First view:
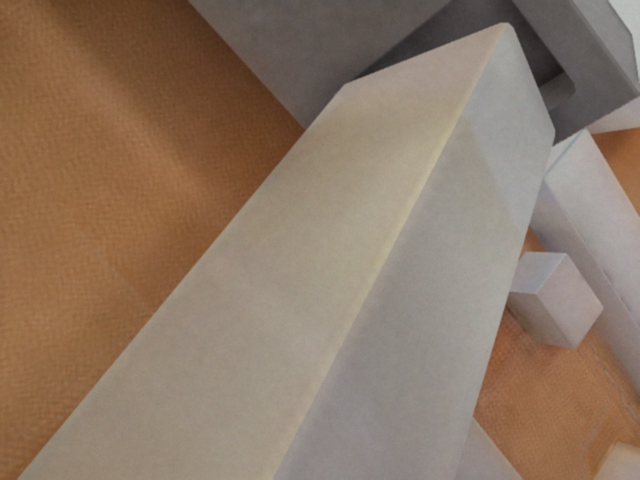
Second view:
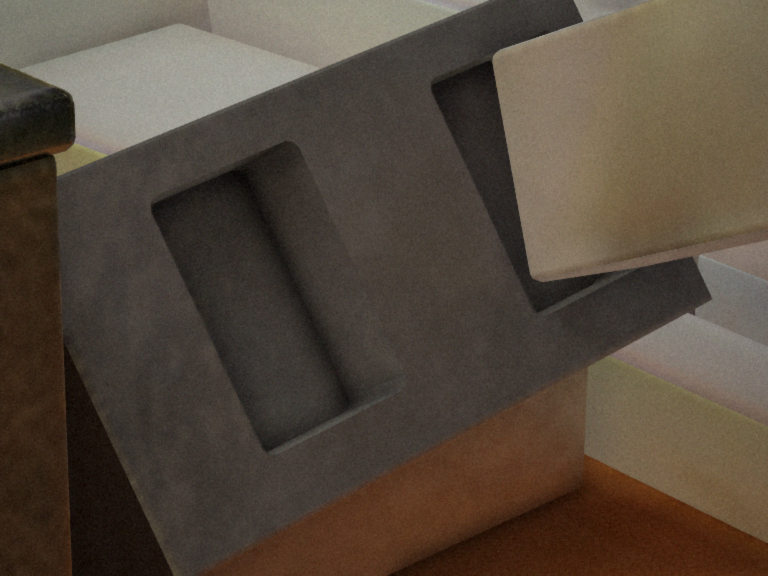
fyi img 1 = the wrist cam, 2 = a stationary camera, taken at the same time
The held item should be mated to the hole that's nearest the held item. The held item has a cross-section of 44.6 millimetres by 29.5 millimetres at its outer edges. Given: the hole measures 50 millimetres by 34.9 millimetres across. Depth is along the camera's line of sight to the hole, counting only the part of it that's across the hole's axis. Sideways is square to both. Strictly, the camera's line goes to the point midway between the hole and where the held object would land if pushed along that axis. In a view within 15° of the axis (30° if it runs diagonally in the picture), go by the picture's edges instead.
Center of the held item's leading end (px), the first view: (445, 107)
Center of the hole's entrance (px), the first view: (447, 94)
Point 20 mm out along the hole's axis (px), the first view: (433, 131)
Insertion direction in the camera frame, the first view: [0.30, -0.57, 0.77]
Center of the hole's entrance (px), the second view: (545, 170)
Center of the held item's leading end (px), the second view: (566, 161)
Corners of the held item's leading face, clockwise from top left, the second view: (487, 53), (603, 43), (643, 266), (528, 283)
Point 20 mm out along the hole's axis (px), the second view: (608, 141)
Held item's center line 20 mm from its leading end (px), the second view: (633, 142)
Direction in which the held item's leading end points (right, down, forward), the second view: [-0.57, 0.13, 0.81]
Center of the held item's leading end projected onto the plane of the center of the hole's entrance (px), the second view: (548, 169)
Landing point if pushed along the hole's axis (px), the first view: (449, 97)
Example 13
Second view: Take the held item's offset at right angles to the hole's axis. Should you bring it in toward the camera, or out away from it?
In toward the camera
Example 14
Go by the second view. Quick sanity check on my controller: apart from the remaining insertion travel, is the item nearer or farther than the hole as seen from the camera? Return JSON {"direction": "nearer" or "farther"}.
{"direction": "farther"}
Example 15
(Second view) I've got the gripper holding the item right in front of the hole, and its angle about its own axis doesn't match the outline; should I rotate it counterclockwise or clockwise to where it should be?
Rotate it 14° counterclockwise.
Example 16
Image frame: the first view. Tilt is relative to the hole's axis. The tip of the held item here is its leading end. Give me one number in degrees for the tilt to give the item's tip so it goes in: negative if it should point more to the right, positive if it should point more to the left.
+4°
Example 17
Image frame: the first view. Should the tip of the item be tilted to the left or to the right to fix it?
The tip should be tilted to the left.
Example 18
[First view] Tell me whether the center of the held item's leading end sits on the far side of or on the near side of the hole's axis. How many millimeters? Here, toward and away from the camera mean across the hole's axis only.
0 mm
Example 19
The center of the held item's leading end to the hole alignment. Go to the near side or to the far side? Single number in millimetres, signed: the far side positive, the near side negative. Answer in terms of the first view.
0
